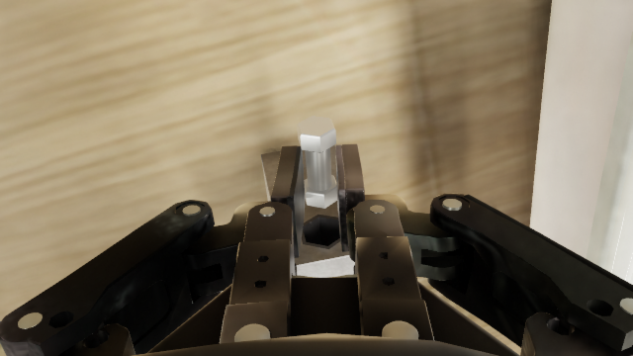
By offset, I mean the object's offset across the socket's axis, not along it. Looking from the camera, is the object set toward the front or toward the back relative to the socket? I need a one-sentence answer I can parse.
It is set toward the back.

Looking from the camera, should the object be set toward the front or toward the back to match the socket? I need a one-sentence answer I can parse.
It should be set toward the front.

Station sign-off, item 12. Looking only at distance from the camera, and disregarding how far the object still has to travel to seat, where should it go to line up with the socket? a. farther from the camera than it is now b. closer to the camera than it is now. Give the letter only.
b
